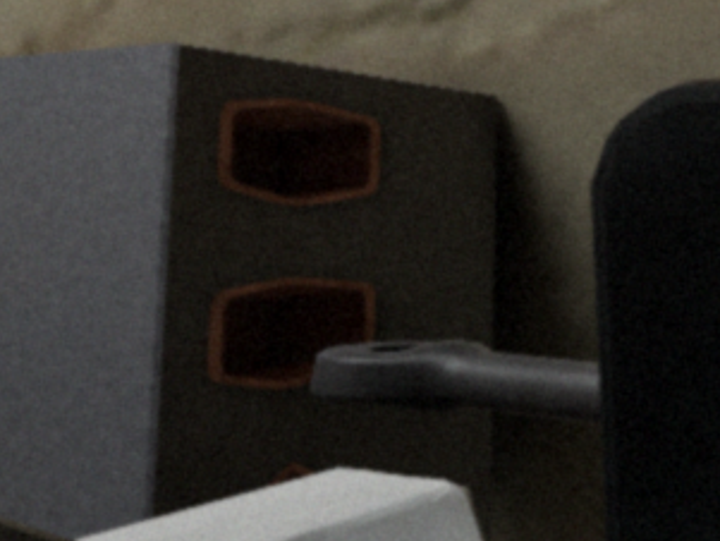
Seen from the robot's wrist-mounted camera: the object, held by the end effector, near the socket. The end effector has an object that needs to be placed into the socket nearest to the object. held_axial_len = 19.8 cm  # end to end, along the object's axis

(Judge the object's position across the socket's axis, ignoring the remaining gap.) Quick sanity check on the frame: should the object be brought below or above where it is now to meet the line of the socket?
Above
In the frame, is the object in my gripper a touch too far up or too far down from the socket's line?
down
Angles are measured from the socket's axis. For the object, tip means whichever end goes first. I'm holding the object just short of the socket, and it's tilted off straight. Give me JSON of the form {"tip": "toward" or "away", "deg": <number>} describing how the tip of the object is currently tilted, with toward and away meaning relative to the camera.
{"tip": "away", "deg": 13}
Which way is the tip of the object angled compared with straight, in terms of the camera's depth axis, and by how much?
Away from the camera, 13°
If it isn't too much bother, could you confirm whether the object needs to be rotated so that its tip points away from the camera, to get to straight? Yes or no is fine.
No
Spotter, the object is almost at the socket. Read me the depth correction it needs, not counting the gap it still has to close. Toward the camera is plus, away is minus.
-5.3 mm
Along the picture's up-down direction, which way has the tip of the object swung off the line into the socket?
Upward
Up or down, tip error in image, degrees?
Up 8°
